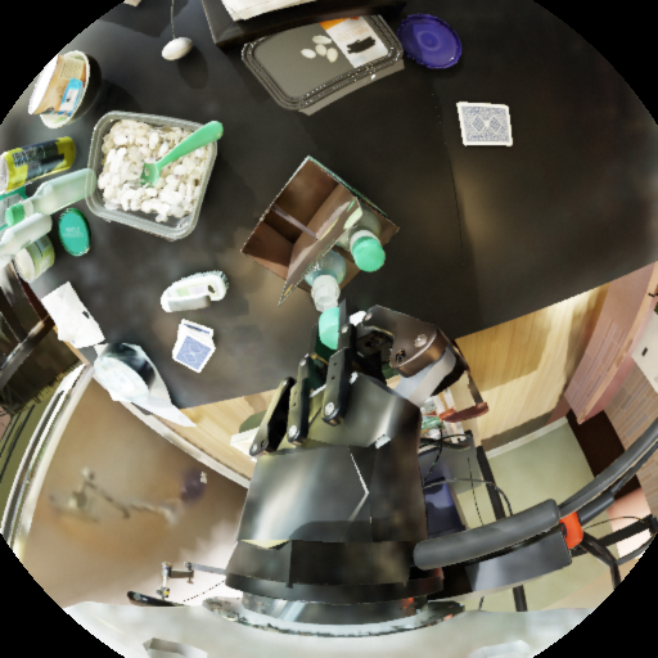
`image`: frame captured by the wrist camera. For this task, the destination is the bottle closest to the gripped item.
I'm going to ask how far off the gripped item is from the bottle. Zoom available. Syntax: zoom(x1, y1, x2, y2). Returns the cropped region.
zoom(280, 250, 410, 380)
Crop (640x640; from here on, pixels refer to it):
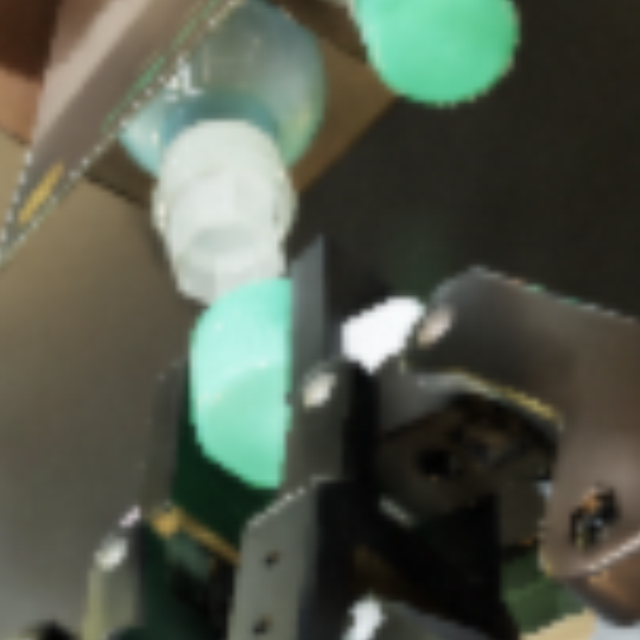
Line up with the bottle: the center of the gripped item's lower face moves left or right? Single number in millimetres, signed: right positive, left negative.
-6.2
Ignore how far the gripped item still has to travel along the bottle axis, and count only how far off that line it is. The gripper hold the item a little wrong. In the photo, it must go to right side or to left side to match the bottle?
Left side
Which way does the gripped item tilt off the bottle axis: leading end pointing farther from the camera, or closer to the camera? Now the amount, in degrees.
0°
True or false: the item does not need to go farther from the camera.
False
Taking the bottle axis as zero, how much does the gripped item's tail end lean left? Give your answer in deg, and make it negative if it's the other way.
-1
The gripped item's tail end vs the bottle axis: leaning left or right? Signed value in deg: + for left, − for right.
-1
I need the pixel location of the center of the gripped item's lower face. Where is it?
x=272, y=345
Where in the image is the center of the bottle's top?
x=227, y=262
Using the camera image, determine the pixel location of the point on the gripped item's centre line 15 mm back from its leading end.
x=280, y=406
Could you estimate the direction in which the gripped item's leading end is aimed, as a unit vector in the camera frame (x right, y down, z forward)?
[-0.05, -0.62, 0.78]
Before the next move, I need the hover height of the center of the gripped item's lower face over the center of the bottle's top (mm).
32.8 mm
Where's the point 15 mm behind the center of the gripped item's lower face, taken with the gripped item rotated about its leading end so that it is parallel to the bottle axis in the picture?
x=279, y=407
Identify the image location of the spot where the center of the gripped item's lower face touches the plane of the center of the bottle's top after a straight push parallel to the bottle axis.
x=260, y=231
